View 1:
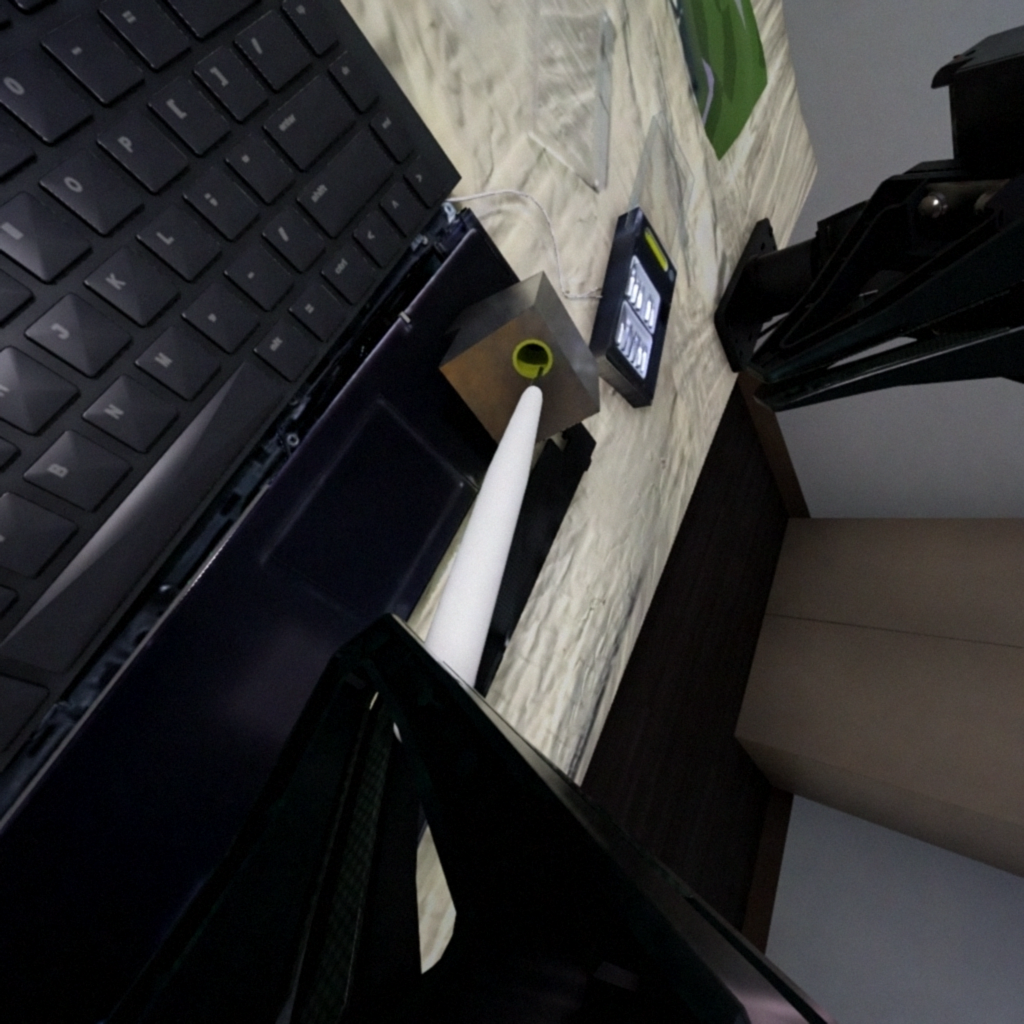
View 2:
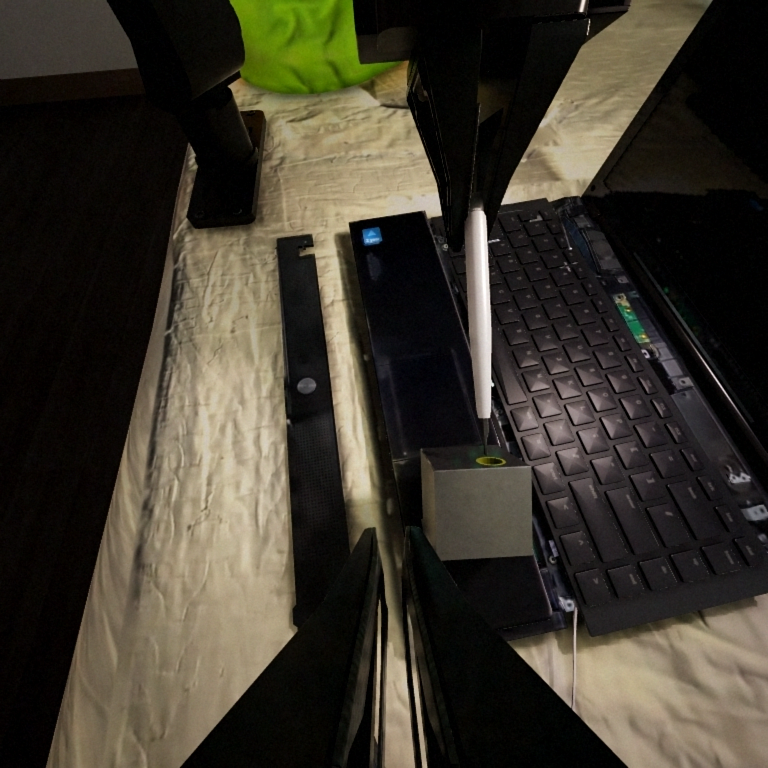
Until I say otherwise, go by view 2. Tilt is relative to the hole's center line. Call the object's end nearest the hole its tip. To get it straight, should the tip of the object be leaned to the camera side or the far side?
Lean it 4.2° to the far side.
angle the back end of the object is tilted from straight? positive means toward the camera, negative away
-4.2°
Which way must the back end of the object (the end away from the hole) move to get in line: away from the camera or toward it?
Toward it
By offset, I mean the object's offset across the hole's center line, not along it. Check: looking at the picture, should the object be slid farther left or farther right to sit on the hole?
Farther right
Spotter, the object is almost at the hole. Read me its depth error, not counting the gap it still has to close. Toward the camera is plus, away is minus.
+3 mm
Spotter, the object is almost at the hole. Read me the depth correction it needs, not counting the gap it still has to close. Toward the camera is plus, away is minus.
-3 mm
